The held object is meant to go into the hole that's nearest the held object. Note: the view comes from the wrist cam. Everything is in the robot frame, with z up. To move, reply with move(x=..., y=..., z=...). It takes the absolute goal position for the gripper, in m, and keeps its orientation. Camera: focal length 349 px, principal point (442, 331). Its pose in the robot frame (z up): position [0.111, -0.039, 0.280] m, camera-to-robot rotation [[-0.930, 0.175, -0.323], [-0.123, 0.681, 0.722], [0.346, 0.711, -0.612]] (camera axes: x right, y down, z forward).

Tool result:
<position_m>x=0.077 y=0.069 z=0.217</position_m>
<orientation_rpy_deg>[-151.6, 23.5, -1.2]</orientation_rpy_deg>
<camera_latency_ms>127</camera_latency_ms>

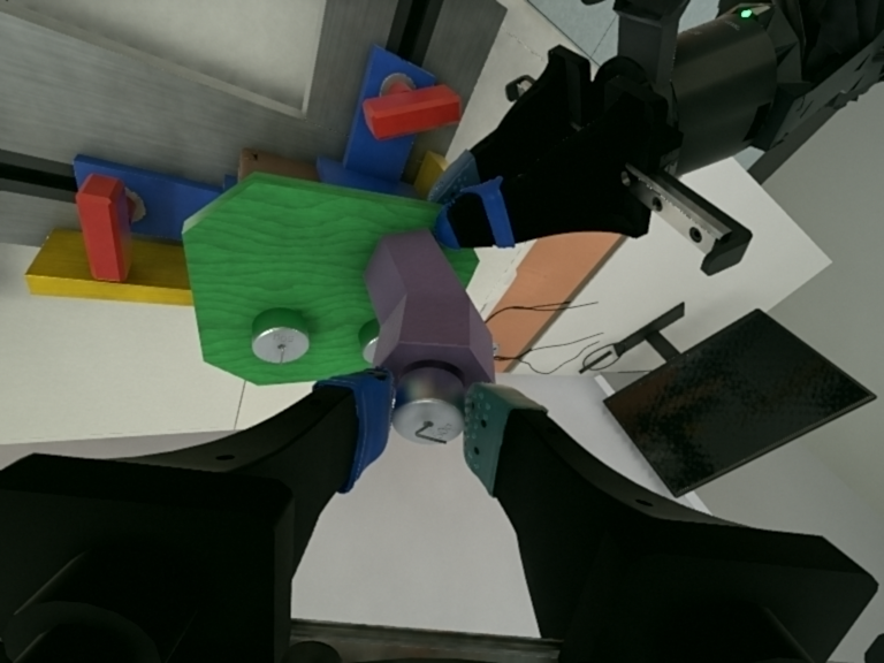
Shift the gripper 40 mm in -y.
move(x=0.077, y=0.029, z=0.217)
